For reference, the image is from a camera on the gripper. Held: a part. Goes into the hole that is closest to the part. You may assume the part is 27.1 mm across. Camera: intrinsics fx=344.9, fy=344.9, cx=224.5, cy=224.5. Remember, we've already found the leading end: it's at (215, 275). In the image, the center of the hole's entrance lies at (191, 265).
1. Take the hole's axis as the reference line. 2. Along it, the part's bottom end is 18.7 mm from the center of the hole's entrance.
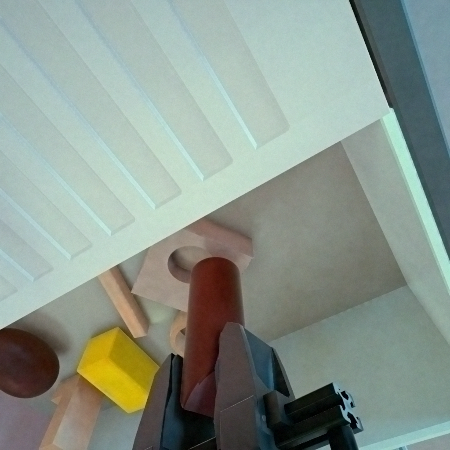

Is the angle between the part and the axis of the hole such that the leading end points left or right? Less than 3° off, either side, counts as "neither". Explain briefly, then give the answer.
Leading end at (215, 275)
50 mm back along its center line: (215, 356)
If it were straight, that would be at (212, 351)
The difference has a component of 4.3 px right
At about 2.38 px/mm, that's 4.3 / 2.38 = 1.8 mm
Its rear end leans asin(1.8 / 50) = 2° that way, so its leading end points left
So: neither
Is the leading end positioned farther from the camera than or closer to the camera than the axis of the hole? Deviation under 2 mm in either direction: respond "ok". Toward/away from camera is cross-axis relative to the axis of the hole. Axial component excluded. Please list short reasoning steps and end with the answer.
Leading end at (215, 275), hole at (191, 265)
Gap along the axis ≈ 18.7 mm
Pushed straight in, it lands at (216, 255)
Its miss has a component of 12.0 px closer to the camera
Scale that way ≈ 1.36 px/mm
Offset = 12.0 / 1.36 = 8.8 mm
So: Closer
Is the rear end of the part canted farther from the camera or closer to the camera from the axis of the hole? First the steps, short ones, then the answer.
Leading end at (215, 275)
50 mm back along its center line: (215, 356)
If it were straight, that would be at (212, 351)
The difference has a component of 5.1 px farther from the camera
At about 1.61 px/mm, that's 5.1 / 1.61 = 3.2 mm
Its rear end leans asin(3.2 / 50) = 4° that way, so its leading end points closer to the camera
So: Farther
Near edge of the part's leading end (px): (217, 256)
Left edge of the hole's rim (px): (167, 263)
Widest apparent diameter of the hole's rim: 48 px
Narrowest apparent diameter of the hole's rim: 38 px
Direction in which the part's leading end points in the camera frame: [-0.03, -0.56, 0.83]
